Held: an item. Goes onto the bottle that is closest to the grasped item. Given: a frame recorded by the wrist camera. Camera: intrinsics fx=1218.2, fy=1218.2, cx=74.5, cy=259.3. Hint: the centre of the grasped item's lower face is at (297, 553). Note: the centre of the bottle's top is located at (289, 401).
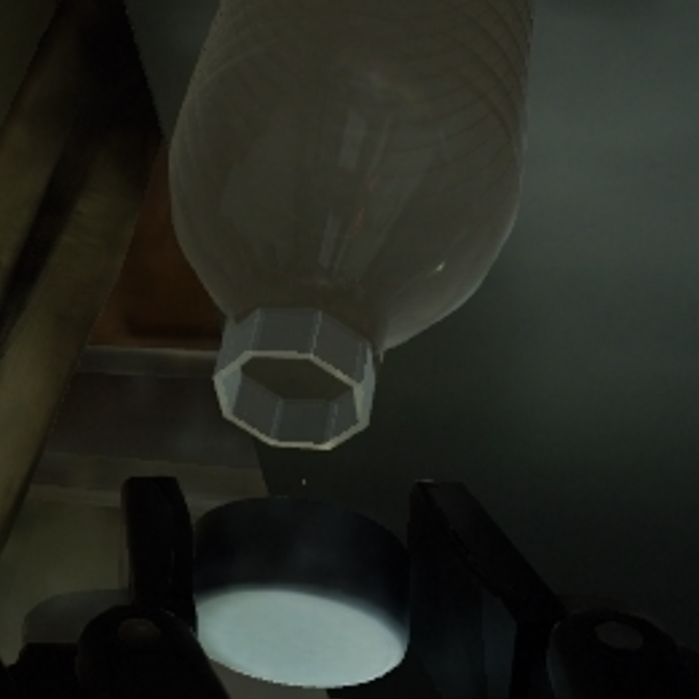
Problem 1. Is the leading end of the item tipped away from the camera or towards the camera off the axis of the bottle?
towards
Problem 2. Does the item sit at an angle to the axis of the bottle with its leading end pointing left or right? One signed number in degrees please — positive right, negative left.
-4
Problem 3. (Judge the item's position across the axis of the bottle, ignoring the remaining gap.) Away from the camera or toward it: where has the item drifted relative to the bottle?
Toward it
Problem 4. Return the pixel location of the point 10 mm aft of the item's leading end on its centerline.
(290, 620)
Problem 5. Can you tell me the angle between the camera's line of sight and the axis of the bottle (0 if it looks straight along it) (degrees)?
52
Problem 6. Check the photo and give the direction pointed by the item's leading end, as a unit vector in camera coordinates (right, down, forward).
[0.21, -0.74, 0.64]
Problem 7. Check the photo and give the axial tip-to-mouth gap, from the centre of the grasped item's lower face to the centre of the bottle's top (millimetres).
27.6
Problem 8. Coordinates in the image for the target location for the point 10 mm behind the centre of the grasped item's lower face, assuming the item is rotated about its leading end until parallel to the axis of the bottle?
(286, 617)
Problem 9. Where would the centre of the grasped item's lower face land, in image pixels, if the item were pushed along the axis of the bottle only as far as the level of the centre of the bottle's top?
(325, 398)
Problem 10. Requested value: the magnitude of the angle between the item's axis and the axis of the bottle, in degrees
5
